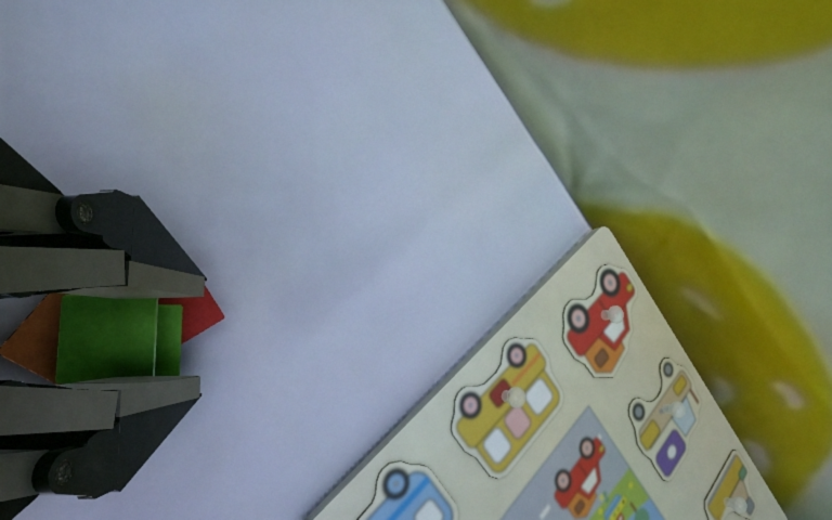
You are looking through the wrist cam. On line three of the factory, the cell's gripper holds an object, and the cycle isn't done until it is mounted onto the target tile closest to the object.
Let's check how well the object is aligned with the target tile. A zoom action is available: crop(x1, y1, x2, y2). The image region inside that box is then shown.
crop(0, 160, 300, 460)
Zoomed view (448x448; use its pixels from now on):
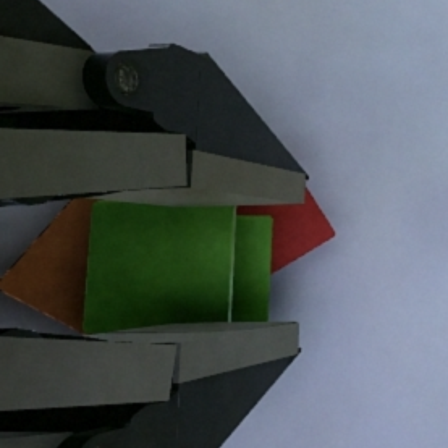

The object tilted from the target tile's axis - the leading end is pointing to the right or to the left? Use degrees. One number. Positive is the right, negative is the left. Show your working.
Leading end at (164, 265)
10 mm back along its center line: (148, 265)
If it were straight, that would be at (163, 264)
The difference has a component of 14.4 px to the left
At about 6.06 px/mm, that's 14.4 / 6.06 = 2.4 mm
Its rear end leans asin(2.4 / 10) = 14° that way, so its leading end points to the right
=> +14

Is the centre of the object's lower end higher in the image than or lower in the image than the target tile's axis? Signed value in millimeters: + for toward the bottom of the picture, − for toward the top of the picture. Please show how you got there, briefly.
Leading end at (164, 265), target tile at (206, 273)
Gap along the axis ≈ 11.8 mm
Pushed straight on, it lands at (166, 266)
Its miss has a component of 6.9 px toward the top of the picture
Scale that way ≈ 4.65 px/mm
Offset = 6.9 / 4.65 = 1.5 mm
=> -1.5

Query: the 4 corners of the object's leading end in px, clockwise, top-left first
(97, 202), (236, 201), (230, 327), (88, 332)

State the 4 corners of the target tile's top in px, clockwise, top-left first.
(142, 213), (273, 215), (268, 329), (133, 336)

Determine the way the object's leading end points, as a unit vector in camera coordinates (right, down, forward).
[-0.25, 0.14, 0.96]

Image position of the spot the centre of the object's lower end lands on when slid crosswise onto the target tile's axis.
(207, 272)
